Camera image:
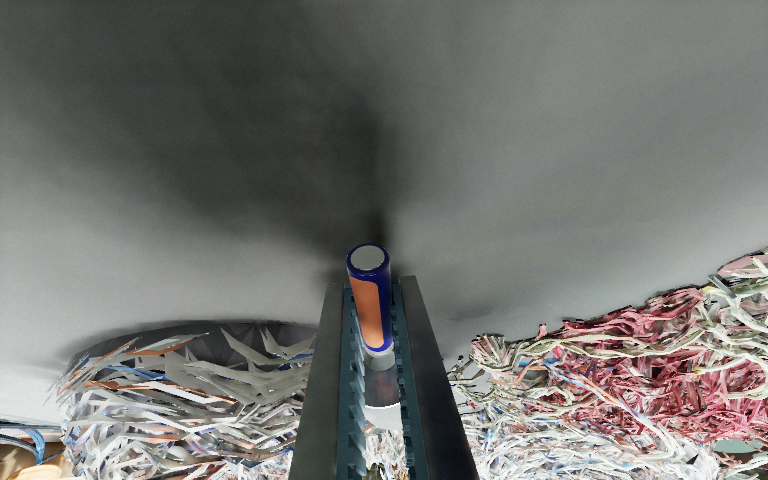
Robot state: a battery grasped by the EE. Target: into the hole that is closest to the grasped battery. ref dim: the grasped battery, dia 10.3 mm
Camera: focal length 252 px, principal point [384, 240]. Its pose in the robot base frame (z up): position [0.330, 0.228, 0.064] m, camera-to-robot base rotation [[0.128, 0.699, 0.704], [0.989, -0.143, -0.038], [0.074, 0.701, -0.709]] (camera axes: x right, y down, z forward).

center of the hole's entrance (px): [380, 349]
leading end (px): [379, 344]
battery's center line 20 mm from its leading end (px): [375, 313]
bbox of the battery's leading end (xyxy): [365, 331, 393, 359]
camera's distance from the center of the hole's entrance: 9.6 cm
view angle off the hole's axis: 23 degrees
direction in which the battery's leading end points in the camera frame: [0.05, 0.74, 0.67]
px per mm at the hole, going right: 2.9

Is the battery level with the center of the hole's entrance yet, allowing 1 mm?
yes
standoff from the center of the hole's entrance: 0.5 mm
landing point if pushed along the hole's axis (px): [379, 345]
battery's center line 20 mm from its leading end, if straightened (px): [369, 317]

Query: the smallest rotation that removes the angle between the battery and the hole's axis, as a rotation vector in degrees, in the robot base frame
[0, 3, 5]

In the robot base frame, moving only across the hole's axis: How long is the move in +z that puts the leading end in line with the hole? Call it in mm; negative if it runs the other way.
1.6

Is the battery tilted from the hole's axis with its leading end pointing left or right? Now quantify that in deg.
5 degrees left

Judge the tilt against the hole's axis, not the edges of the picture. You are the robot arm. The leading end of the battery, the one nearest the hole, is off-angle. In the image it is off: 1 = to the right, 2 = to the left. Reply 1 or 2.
2

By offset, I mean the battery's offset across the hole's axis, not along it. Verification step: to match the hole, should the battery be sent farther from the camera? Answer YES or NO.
NO

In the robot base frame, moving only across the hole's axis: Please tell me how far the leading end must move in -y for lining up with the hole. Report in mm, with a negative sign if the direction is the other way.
-0.2

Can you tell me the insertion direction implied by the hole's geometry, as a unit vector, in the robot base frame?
[1.00, 0.00, 0.00]

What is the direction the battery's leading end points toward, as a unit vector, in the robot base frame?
[1.00, -0.08, 0.05]

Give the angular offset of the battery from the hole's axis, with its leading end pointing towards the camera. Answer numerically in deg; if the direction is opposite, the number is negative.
1
